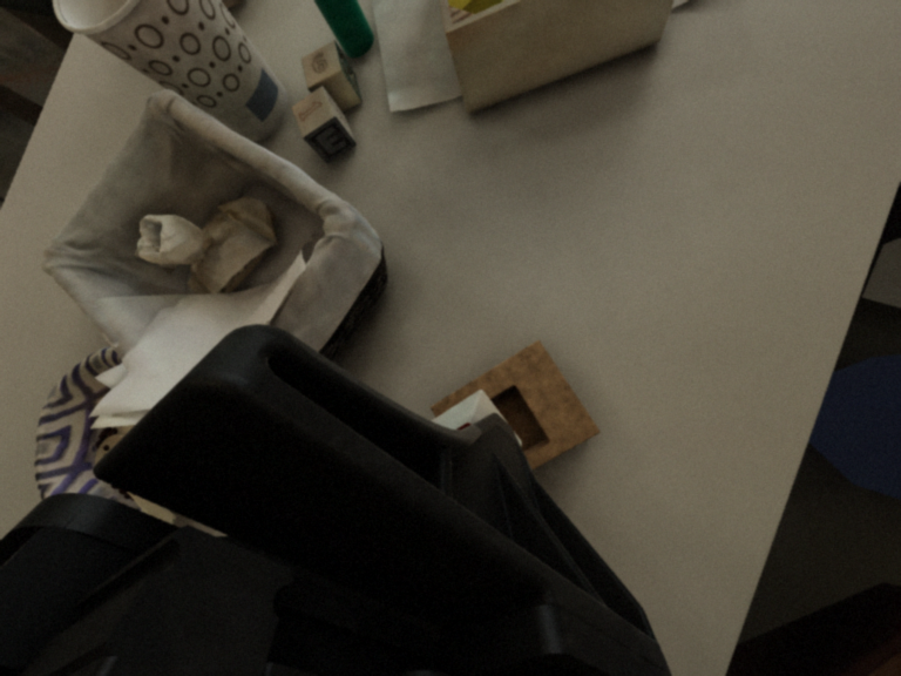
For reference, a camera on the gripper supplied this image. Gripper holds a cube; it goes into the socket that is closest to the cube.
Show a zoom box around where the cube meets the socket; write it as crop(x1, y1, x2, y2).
crop(410, 330, 600, 520)
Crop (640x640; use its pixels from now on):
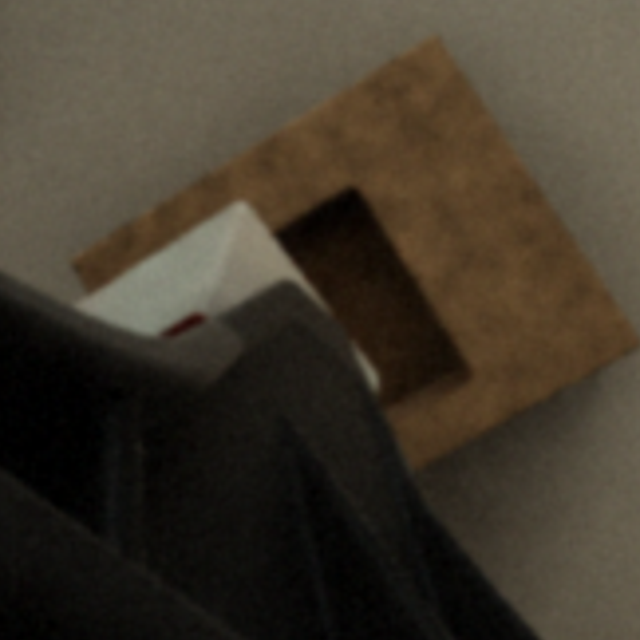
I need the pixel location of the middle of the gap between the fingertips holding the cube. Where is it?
x=197, y=368
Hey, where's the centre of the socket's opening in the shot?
x=319, y=333
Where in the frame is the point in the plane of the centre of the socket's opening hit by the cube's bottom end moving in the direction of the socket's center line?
x=263, y=310
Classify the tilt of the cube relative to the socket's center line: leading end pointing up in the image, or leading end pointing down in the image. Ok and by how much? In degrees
Hard to tell from this view: probably between 38.0° up and 8.0° up. I'd look again from closer, or from another side.
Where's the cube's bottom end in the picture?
x=221, y=343
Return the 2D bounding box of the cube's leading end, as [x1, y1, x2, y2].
[68, 196, 382, 479]
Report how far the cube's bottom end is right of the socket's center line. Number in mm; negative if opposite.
-9.0
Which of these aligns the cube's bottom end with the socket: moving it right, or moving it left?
right
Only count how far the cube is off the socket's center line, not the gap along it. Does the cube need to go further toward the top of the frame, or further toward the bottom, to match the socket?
Further toward the bottom
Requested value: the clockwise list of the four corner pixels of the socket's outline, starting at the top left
x=173, y=291, x=354, y=182, x=476, y=378, x=284, y=486
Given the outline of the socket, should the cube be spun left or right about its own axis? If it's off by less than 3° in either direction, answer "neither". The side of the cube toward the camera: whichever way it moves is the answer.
neither
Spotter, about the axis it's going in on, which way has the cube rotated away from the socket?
Counterclockwise
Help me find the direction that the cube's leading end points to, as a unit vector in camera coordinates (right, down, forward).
[0.23, -0.23, 0.94]
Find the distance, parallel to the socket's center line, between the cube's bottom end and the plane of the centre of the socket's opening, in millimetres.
Unclear from nearly end-on: roughly 34 to 55 mm. A side view would help.
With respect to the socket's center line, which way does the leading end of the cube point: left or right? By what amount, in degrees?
Unclear from this view: somewhere between 25.0° left and 5.0° right. I'd look again from closer, or from another side.
